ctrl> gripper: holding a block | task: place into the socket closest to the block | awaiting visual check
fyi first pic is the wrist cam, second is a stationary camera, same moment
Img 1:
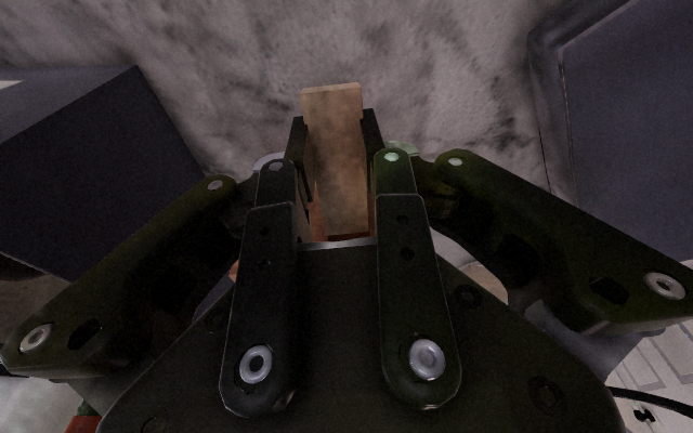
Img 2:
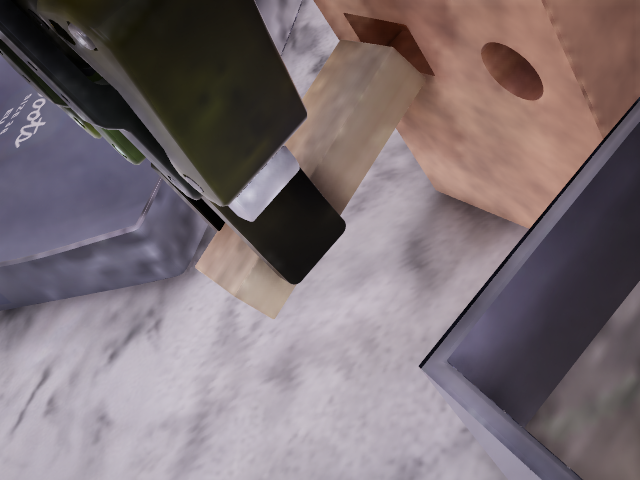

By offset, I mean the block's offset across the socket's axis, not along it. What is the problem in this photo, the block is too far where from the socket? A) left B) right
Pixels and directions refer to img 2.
B

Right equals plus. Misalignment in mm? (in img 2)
1.7 mm

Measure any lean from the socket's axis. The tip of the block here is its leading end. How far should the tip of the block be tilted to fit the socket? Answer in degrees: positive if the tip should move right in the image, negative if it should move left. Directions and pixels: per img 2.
+11°

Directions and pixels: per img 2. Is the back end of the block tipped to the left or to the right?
right

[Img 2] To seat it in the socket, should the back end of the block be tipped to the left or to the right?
left

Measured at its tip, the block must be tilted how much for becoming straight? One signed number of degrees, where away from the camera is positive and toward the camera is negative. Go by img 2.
+6°
